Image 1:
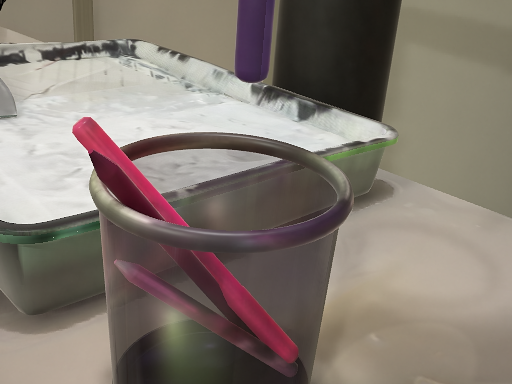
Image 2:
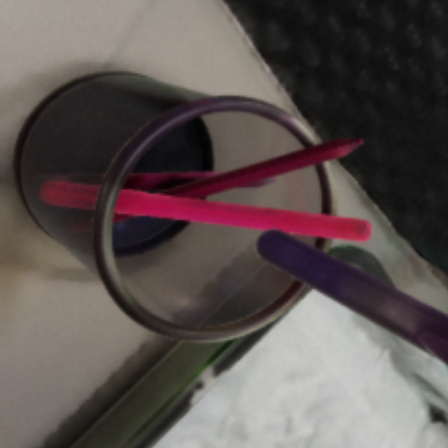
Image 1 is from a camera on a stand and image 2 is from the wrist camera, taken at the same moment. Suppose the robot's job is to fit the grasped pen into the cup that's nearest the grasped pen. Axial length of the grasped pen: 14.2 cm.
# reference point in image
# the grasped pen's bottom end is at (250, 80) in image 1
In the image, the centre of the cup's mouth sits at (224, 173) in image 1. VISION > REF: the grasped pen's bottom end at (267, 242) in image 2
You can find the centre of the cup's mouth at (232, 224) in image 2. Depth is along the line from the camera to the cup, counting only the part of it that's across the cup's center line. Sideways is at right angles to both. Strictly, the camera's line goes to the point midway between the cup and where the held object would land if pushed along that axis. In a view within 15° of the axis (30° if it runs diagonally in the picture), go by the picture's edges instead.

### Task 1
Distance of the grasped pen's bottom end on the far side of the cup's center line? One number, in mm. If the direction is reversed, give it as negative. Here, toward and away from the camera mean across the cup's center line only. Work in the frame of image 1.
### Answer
-3.9

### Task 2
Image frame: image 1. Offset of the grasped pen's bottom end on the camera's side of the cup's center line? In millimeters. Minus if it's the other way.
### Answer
3.9

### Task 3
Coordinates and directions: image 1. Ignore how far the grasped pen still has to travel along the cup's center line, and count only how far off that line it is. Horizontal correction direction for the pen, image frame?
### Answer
left

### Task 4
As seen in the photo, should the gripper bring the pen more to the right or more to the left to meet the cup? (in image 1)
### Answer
It should bring it more to the left.
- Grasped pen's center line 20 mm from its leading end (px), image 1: (255, 17)
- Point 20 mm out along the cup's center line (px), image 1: (227, 119)
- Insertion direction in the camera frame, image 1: [-0.07, 0.91, 0.41]
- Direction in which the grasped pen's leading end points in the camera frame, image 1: [-0.08, 0.91, 0.41]
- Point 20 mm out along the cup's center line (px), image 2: (261, 240)
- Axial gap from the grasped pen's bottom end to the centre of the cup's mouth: 35.0 mm
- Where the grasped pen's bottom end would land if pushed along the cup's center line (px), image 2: (215, 214)
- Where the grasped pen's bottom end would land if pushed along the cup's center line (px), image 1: (243, 179)
